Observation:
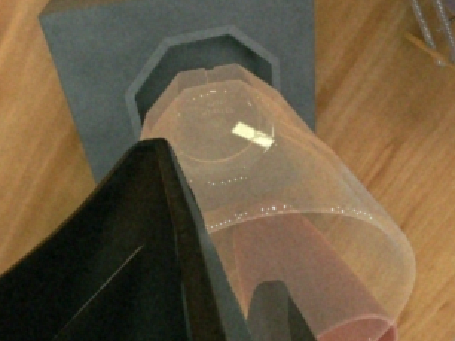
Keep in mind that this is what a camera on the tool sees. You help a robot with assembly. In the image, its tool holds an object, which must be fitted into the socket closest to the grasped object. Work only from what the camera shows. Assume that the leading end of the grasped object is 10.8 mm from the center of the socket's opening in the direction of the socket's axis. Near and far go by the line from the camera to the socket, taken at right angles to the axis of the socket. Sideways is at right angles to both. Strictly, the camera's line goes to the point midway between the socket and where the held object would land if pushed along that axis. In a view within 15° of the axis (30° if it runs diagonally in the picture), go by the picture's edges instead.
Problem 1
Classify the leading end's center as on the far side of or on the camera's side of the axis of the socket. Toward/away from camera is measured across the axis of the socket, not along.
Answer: far side
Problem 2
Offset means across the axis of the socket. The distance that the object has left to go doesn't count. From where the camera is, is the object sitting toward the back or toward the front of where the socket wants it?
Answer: back
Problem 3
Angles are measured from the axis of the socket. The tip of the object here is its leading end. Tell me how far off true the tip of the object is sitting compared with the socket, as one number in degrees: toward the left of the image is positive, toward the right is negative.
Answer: -9°
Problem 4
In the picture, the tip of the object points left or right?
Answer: right
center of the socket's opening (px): (209,104)
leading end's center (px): (215,124)
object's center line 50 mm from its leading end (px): (236,203)
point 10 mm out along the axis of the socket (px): (215,114)
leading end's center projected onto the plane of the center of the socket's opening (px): (209,113)
